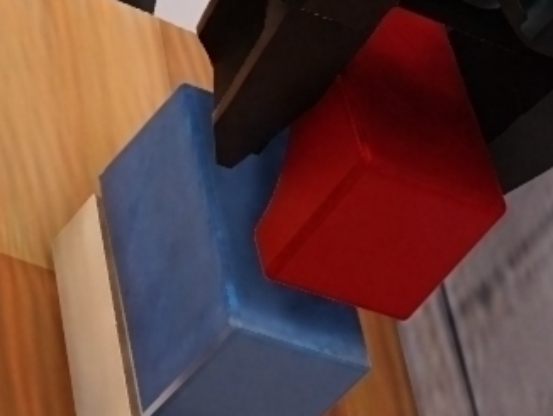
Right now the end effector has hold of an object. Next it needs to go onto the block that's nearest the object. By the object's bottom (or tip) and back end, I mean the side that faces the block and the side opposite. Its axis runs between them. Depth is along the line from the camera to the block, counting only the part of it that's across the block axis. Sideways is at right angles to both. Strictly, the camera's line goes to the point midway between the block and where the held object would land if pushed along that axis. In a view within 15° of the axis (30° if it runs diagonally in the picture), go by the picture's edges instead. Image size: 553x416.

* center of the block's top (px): (277, 220)
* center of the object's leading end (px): (299, 173)
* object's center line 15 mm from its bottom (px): (348, 116)
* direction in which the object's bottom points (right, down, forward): [-0.57, 0.66, 0.50]
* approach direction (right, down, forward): [-0.57, 0.65, 0.51]
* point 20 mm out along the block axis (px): (343, 145)
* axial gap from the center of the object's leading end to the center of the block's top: 8.2 mm
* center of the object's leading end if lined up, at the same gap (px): (304, 189)
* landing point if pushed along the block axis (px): (272, 204)
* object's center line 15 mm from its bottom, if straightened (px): (349, 117)
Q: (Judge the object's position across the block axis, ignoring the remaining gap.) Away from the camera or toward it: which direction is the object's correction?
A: Toward the camera.
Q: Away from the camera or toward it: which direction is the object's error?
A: Away from the camera.
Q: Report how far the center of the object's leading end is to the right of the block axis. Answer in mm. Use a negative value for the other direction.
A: -2.5
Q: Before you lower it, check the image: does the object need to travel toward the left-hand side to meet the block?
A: No
